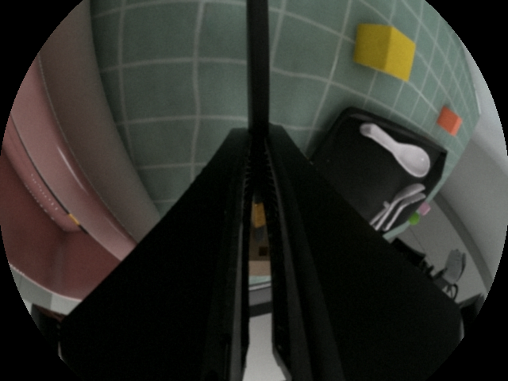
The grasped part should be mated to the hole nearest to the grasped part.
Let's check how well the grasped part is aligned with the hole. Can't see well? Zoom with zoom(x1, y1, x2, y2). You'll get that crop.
zoom(200, 190, 300, 290)
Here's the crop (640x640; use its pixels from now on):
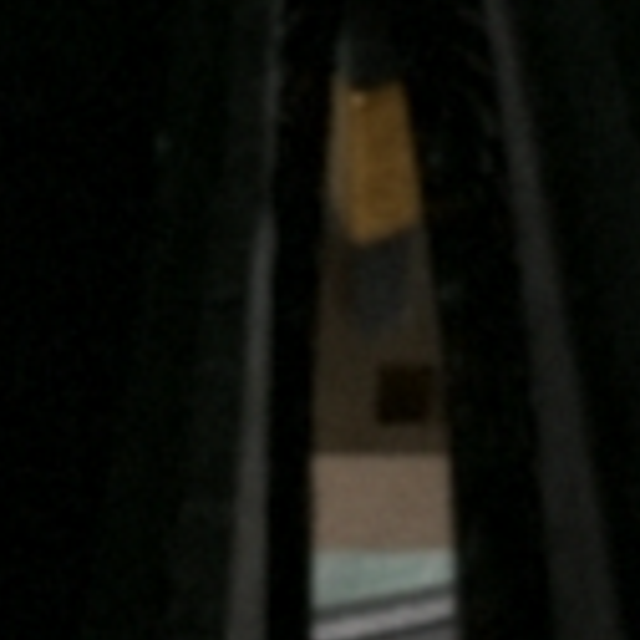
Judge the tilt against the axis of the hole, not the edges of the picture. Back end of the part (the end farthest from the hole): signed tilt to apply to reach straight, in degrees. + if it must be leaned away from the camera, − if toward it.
2°
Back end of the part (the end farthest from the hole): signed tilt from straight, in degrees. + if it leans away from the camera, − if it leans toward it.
-2°
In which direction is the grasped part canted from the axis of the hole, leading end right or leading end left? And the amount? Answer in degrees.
0 degrees
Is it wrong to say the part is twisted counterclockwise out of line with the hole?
No
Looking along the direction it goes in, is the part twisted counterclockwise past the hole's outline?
Yes.
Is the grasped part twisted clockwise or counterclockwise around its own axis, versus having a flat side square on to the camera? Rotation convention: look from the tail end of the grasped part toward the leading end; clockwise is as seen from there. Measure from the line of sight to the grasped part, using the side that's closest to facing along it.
Counterclockwise
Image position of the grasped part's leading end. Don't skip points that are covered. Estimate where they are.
(370, 307)
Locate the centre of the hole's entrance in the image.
(405, 394)
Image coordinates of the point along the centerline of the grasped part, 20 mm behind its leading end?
(371, 187)
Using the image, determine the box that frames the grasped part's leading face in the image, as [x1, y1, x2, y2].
[330, 270, 411, 346]
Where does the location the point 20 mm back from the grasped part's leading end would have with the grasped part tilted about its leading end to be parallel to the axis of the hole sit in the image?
(372, 181)
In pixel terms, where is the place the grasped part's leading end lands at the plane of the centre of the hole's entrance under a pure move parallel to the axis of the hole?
(368, 392)
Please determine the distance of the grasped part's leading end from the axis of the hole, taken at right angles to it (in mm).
3.8
